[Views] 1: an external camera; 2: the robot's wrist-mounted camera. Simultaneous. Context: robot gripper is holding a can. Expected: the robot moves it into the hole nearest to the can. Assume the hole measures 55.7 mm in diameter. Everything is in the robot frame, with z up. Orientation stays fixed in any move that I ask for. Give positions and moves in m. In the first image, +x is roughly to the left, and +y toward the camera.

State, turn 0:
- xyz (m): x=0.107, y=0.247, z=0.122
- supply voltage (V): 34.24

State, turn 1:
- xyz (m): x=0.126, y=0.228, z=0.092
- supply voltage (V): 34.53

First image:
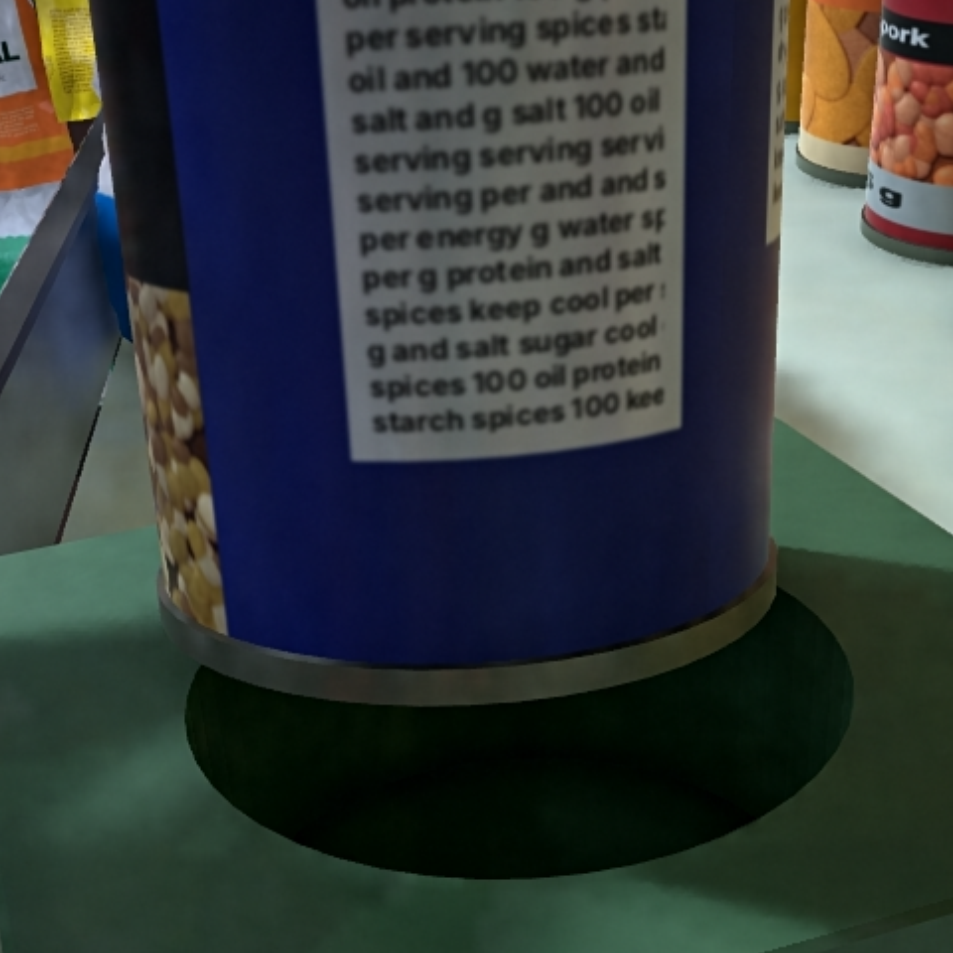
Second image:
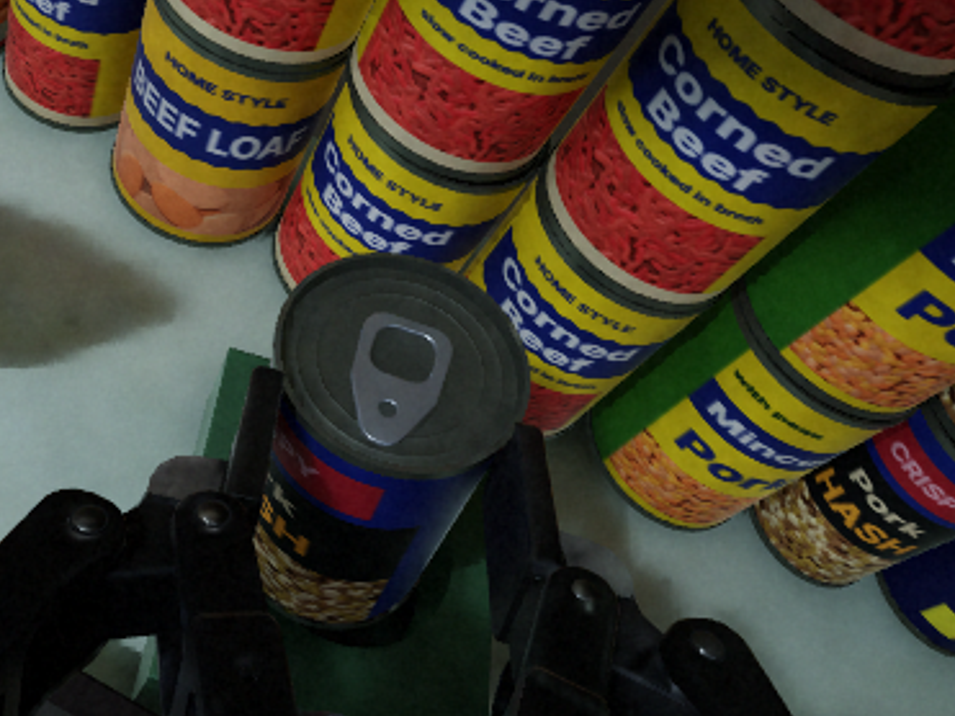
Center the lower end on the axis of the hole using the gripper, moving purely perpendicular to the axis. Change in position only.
x=-0.004, y=0.008, z=0.000
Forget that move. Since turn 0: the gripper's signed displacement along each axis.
x=0.019, y=-0.019, z=-0.030
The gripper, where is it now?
x=0.126, y=0.228, z=0.092
